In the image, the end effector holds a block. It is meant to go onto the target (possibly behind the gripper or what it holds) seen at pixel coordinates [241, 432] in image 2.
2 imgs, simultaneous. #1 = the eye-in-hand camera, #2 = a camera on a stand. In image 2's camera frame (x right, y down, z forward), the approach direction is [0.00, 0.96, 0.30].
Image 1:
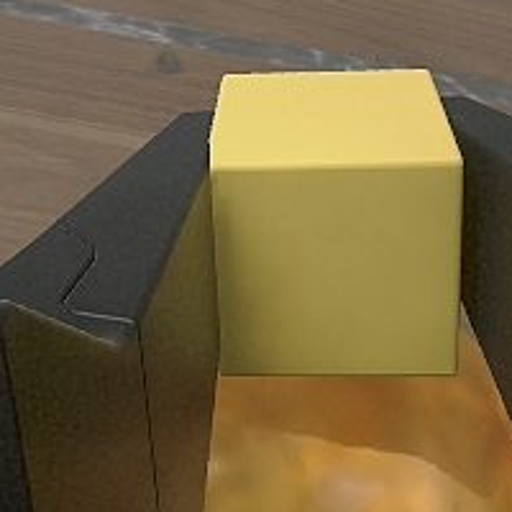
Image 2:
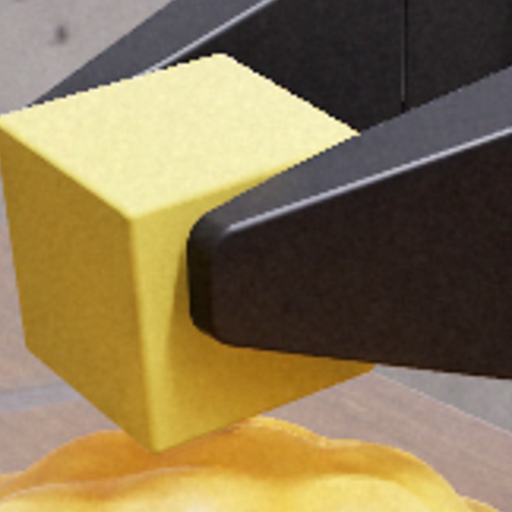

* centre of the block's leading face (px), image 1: [332, 308]
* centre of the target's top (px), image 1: [296, 364]
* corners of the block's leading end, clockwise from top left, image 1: [233, 251], [427, 250], [459, 380], [217, 379]
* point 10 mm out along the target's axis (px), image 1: [312, 300]
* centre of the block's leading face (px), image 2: [199, 360]
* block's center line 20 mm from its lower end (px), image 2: [181, 172]
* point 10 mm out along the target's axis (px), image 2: [237, 332]
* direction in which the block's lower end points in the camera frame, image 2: [0.00, 0.84, 0.54]
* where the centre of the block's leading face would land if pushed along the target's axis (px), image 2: [202, 429]
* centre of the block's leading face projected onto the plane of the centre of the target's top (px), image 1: [321, 351]
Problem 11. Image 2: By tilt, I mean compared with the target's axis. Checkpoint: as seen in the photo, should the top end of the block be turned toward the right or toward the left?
right
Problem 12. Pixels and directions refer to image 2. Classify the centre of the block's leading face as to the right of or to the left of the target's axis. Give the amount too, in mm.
left, 4 mm
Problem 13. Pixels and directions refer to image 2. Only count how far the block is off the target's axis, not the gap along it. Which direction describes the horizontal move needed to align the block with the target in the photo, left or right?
Right
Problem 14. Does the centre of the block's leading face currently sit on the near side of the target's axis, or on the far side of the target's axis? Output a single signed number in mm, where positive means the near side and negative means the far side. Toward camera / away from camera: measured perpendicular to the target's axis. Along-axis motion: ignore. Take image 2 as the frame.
-1
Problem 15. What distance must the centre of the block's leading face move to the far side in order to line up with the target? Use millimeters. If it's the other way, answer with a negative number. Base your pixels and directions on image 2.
-1
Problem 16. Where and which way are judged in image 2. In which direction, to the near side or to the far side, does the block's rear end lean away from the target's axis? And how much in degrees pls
near side, 15.1°
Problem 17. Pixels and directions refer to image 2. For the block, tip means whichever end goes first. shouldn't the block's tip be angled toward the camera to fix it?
yes
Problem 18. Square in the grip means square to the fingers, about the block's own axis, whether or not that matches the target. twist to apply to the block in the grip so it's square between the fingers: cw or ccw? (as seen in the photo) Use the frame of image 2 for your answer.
ccw
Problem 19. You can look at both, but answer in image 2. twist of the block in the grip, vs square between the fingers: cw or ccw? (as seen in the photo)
cw
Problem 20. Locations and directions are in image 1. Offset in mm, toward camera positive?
-3 mm
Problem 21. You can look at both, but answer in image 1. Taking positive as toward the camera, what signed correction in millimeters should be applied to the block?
+3 mm
